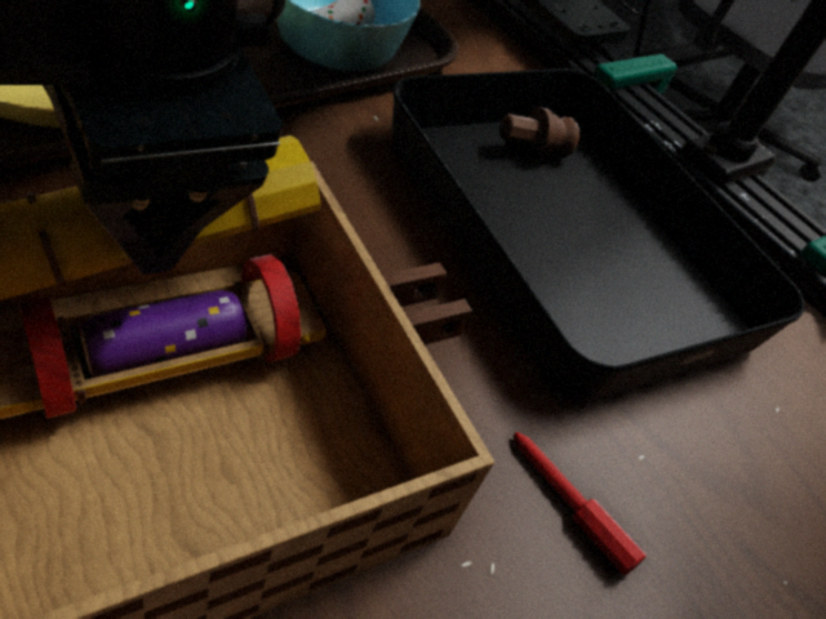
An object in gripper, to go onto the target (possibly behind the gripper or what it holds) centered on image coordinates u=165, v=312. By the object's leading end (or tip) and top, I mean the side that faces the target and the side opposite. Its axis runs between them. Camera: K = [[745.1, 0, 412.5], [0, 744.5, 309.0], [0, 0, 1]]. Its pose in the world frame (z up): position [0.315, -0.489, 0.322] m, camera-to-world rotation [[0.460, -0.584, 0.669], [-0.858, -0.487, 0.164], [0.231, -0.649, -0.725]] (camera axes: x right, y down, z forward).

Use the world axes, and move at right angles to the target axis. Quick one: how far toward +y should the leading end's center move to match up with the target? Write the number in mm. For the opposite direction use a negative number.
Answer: -23.1
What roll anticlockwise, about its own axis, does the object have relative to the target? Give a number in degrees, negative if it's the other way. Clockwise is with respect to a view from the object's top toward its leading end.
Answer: 1.4
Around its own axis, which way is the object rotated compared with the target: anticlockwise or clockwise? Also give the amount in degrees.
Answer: 1.4° anticlockwise
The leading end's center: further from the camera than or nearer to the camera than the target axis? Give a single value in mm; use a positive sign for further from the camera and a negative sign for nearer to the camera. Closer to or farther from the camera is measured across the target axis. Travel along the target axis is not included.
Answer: 27.8
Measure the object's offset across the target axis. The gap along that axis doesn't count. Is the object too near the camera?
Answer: No
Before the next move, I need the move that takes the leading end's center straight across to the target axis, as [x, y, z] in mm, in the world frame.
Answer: [-16.6, -23.1, 0.0]
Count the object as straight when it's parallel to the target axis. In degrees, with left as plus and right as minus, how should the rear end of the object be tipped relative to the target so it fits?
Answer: -6.4°
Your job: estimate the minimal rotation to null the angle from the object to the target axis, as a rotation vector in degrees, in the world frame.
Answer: [0, 9, 0]
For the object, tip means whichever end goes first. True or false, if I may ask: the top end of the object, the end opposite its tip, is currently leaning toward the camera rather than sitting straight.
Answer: True
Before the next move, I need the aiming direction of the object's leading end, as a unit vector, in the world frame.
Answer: [0.16, -0.01, -0.99]
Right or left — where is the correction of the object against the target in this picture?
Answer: Right
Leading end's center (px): (148, 220)
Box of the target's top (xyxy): [92, 292, 232, 333]
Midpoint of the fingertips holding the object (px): (143, 232)
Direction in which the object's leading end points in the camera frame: [-0.15, 0.55, 0.82]
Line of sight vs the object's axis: 40.8°
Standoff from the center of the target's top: 32.3 mm
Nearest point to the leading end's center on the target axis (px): (164, 264)
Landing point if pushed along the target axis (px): (150, 269)
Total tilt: 9.2°
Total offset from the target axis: 28.5 mm
